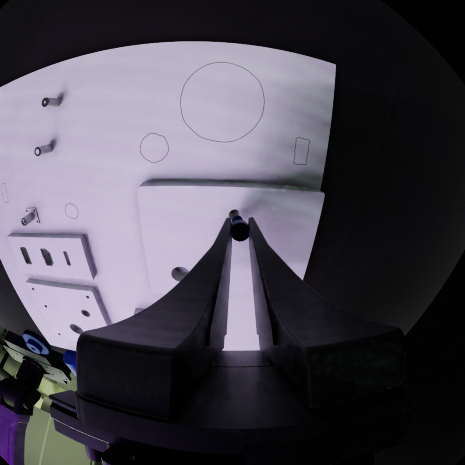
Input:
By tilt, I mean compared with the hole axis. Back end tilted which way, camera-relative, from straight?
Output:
Toward the camera.
